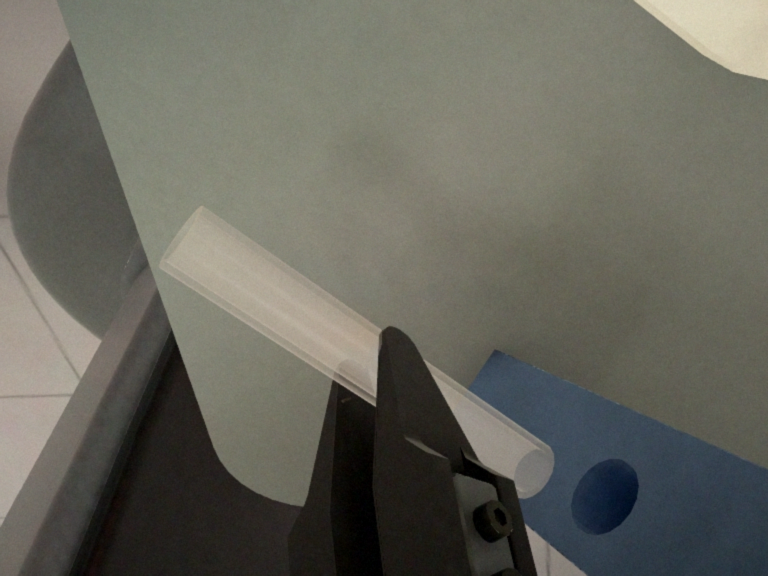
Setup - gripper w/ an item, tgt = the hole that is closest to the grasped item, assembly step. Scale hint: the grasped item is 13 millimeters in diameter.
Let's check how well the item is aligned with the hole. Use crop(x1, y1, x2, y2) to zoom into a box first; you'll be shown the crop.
crop(410, 286, 700, 576)
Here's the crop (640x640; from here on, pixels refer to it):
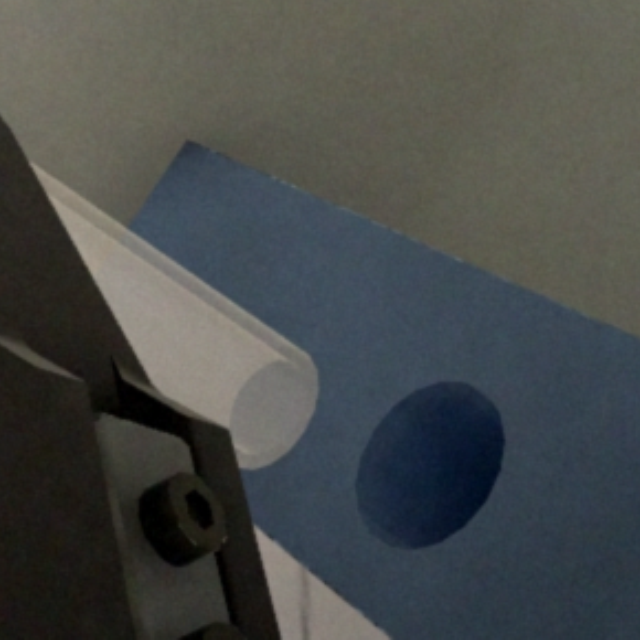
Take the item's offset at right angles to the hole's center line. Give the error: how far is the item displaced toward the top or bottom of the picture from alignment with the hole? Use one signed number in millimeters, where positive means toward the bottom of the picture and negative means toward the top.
+4.5 mm
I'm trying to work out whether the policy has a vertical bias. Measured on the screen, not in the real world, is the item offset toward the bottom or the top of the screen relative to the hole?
Bottom
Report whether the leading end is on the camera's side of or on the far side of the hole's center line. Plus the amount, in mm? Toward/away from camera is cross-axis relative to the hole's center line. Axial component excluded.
far side, 5.7 mm
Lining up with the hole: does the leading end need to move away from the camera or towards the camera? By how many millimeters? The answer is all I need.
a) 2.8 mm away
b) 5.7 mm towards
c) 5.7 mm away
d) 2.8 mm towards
b
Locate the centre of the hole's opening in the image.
(427, 463)
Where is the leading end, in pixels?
(267, 406)
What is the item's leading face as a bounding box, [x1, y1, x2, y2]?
[218, 347, 318, 469]
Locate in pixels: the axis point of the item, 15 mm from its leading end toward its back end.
(158, 334)
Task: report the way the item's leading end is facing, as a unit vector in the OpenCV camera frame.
[0.76, 0.55, 0.36]
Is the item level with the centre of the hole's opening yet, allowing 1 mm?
no
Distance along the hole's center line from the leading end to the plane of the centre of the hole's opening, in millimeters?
15.0 mm
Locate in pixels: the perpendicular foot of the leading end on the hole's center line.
(325, 389)
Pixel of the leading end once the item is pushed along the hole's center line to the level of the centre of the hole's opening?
(368, 477)
